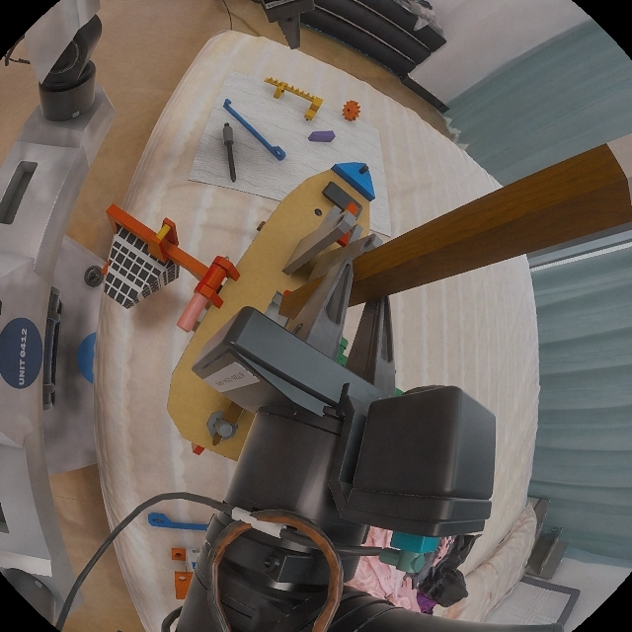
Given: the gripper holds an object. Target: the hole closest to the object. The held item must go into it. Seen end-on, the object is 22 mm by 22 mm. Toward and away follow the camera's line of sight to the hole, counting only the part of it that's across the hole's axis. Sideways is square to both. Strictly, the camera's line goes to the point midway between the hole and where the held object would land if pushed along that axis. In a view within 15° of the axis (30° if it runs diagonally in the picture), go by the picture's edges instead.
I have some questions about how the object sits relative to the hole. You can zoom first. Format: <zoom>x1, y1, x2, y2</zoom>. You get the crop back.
<zoom>210, 260, 310, 360</zoom>
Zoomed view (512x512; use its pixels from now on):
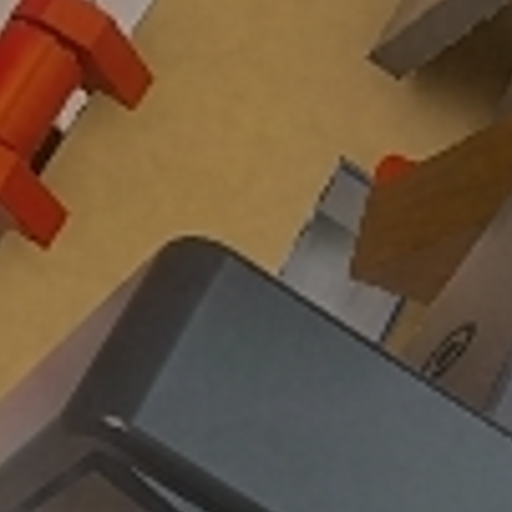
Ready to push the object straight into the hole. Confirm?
Not yet. Twist the object 14.1 deg clockwise, as seen from its back end. Move the object 0.0005 m farther from the camera. Then slide it straight in.
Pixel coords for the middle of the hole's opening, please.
[358, 261]
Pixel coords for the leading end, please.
[415, 238]
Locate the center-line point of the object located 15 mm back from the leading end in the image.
[455, 221]
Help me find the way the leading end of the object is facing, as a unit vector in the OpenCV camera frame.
[-0.50, 0.16, 0.85]
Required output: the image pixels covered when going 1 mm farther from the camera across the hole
4.9
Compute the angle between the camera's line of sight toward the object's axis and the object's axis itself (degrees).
27.7
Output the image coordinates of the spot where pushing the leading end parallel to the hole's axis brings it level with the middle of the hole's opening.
[357, 264]
